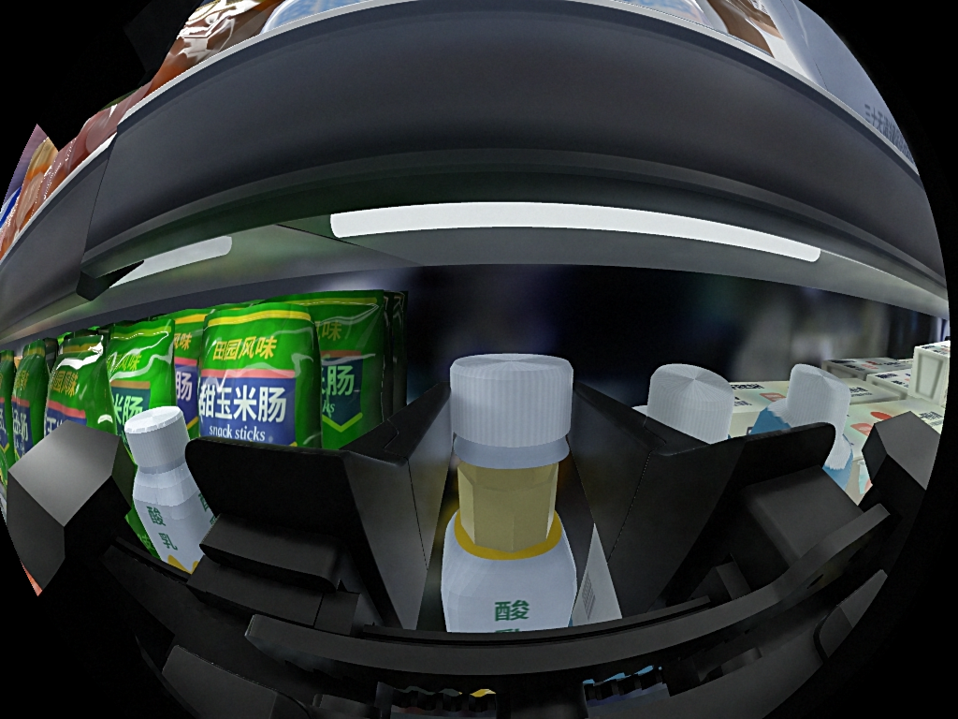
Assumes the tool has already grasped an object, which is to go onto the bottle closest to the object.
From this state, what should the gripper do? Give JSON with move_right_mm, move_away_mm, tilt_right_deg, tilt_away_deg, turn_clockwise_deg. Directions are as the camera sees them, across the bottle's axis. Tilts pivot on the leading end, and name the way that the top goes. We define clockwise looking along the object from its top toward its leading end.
{"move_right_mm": -0.5, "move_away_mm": -5.3, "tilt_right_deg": 0, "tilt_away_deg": -4, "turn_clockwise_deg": 0}
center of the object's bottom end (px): [510, 443]
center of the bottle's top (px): [508, 465]
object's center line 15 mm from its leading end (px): [511, 397]
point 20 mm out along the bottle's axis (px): [509, 404]
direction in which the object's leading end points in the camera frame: [0.01, 0.99, 0.14]
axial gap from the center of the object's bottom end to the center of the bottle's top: 5.0 mm
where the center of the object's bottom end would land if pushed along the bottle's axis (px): [510, 457]
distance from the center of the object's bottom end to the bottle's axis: 5.4 mm
